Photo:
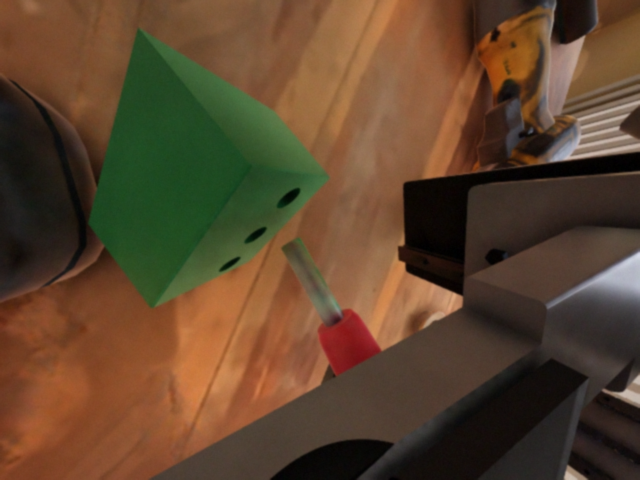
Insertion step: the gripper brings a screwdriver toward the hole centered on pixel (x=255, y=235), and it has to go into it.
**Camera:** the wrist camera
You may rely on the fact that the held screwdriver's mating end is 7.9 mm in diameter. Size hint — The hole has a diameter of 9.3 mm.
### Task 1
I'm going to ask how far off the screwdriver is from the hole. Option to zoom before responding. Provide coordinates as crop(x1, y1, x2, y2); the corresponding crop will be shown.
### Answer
crop(200, 180, 370, 350)
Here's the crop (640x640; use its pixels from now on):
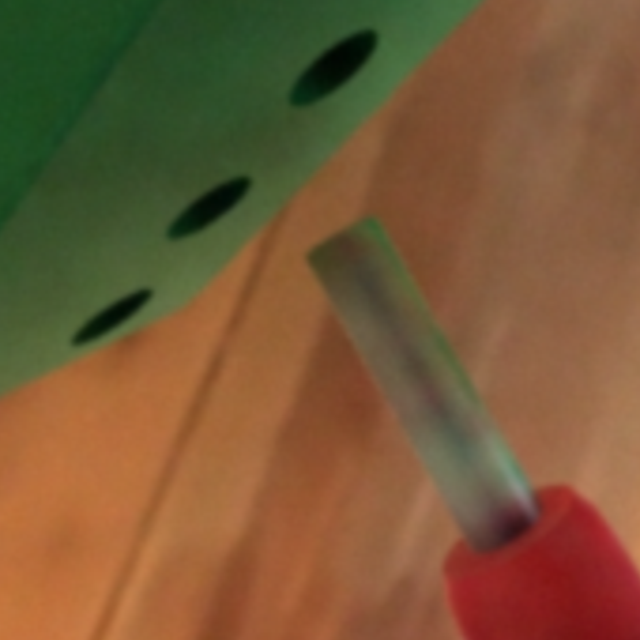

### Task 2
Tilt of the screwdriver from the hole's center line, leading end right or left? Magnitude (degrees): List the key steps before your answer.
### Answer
Leading end at (340, 236)
30 mm back along its center line: (501, 518)
If it were straight, that would be at (543, 488)
The difference has a component of 52.3 px left
At about 11.05 px/mm, that's 52.3 / 11.05 = 4.7 mm
Its back end leans asin(4.7 / 30) = 9° that way, so its leading end points right
So: 9 degrees right
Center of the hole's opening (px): (210, 208)
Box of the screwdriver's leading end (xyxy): [303, 215, 376, 257]
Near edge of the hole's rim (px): (198, 198)
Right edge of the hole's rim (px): (251, 178)
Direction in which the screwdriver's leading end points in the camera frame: [-0.50, -0.86, 0.06]
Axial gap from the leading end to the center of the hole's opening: 9.7 mm
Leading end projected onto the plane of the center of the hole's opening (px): (276, 157)
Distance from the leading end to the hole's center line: 7.8 mm
